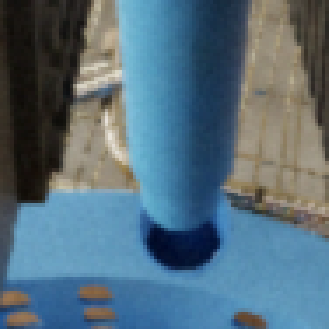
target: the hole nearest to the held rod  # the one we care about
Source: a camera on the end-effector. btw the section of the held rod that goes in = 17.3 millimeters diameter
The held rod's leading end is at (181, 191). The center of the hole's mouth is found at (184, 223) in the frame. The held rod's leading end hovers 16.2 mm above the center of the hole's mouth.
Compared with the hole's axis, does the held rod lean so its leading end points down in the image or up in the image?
Down
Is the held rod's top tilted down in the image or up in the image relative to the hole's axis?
Up
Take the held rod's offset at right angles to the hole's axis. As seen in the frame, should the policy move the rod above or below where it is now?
Below
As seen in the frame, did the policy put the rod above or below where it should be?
Above
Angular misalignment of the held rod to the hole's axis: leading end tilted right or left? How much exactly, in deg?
Left, 0.1 deg
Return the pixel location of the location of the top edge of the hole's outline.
(184, 178)
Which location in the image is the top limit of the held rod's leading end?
(182, 152)
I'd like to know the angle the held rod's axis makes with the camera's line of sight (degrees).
24.0 deg
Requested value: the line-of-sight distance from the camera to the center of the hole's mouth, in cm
21.3 cm
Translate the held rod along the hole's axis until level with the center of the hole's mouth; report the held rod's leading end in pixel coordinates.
(181, 210)
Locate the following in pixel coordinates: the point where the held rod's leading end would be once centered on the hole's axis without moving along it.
(184, 204)
